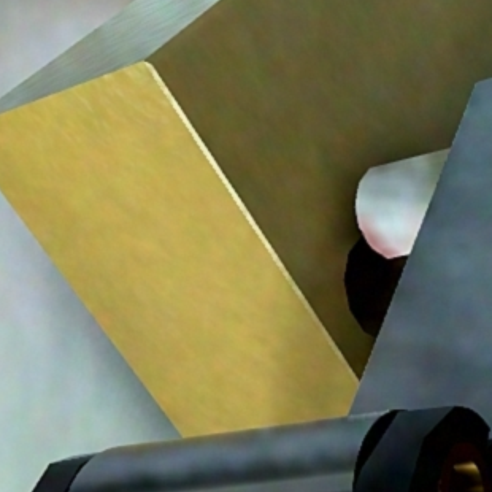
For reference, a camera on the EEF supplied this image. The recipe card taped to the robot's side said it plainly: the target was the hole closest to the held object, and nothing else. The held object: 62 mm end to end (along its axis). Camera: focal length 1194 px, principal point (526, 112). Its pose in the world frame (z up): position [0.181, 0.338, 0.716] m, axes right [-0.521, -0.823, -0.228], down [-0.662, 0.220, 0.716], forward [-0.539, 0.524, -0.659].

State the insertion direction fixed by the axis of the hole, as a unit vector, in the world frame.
[0.00, 1.00, 0.00]
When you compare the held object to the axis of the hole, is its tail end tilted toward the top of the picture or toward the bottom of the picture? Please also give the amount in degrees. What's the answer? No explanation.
0 degrees
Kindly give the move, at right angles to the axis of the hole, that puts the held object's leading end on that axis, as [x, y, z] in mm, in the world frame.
[-7.0, 0.0, 6.7]
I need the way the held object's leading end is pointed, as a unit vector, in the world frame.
[0.06, 1.00, 0.06]
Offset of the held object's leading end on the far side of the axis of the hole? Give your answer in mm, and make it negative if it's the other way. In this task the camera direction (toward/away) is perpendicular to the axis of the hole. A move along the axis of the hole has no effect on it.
0
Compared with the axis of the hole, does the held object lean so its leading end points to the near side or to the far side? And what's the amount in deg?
Near side, 5 degrees
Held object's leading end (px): (378, 213)
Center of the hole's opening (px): (381, 285)
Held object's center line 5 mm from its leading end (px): (408, 206)
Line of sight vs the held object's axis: 55 degrees
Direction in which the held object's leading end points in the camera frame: [-0.87, 0.22, 0.45]
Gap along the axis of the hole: 2 mm
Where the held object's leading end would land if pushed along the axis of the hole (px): (367, 216)
